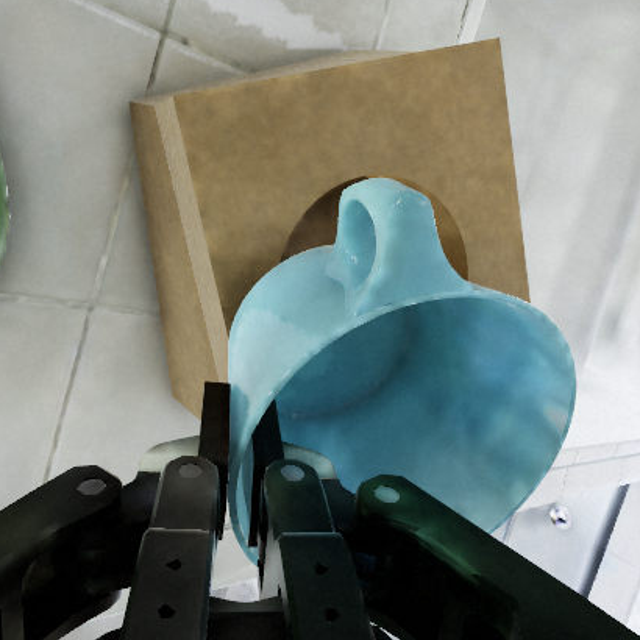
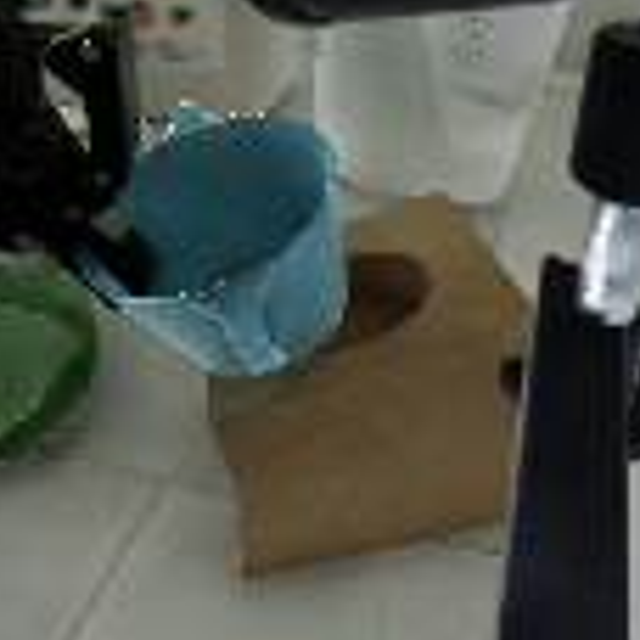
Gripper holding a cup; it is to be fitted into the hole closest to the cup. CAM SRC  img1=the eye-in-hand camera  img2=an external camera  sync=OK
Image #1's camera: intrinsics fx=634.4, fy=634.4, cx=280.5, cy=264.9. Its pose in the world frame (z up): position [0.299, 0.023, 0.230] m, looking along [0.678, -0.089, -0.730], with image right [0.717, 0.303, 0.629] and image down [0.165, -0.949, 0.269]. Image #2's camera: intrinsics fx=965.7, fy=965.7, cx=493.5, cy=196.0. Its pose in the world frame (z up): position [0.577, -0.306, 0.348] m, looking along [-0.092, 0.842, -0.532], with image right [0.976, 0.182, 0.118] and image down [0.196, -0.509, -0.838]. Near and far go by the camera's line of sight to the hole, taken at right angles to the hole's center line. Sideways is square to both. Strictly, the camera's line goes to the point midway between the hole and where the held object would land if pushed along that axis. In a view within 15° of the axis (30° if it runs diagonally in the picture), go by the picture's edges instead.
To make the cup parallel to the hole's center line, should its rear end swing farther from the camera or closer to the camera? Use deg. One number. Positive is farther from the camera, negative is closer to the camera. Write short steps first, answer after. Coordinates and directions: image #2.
If it were straight, the cup would be seen about 63° from end-on
It's seen about 46° from end-on
Its rear end leans 63 - 46 = 17° closer to the camera, so its leading end points farther from the camera
Answer: 17

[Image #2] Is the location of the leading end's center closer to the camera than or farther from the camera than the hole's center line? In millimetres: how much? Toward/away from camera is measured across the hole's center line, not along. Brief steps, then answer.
Image #2: leading end at [269, 311], hole at [340, 300]
Image #1: leading end at [322, 331], hole at [377, 285]
Let g be the gap along the axis, d the offset away from image #2's camera, and s the offset to the right in image #2
s ≈ -29.0 mm
In image #2 it looks 5.2 mm out along the axis: 0.88 g + 0.47 d + 0.02 s = 5.2
In image #1 it looks 20.8 mm across the axis (down is positive): -0.84 d - 0.54 s = 20.8
Solving: g = 9.8 mm, d = -6.1 mm
Answer: Closer, 6.1 mm

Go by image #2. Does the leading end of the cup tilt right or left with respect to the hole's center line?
Right
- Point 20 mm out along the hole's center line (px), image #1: [407, 295]
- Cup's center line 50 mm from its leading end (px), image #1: [388, 427]
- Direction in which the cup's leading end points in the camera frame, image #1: [-0.31, -0.44, 0.84]
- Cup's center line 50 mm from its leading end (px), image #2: [220, 227]
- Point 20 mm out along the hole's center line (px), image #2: [327, 259]
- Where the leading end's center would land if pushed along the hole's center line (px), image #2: [276, 330]
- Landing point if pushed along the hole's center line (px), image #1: [311, 325]
